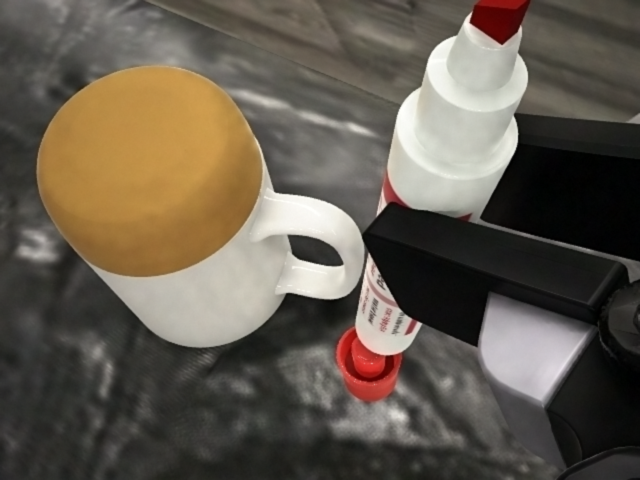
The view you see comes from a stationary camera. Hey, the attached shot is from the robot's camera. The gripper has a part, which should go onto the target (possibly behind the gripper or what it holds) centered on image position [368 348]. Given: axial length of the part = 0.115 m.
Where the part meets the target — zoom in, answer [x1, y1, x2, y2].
[330, 280, 440, 390]
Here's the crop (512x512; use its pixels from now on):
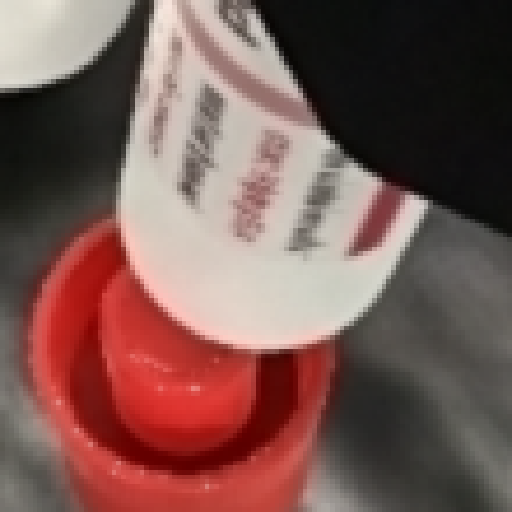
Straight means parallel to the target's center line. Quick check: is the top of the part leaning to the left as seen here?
No.
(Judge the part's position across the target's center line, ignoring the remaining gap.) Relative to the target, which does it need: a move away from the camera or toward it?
toward
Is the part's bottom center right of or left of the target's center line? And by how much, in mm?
Right, 5 mm
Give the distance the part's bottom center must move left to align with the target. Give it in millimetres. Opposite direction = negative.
5
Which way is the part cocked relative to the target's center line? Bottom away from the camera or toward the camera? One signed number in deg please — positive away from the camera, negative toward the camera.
3
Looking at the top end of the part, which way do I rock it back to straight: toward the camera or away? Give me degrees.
Away from the camera, 3°
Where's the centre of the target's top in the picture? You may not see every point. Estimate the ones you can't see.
(179, 317)
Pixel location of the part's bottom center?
(258, 215)
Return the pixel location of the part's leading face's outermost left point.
(117, 211)
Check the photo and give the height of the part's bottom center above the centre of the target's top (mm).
2 mm
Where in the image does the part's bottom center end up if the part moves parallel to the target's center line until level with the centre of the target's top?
(258, 229)
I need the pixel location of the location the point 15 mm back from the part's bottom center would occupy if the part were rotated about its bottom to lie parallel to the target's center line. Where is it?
(259, 120)
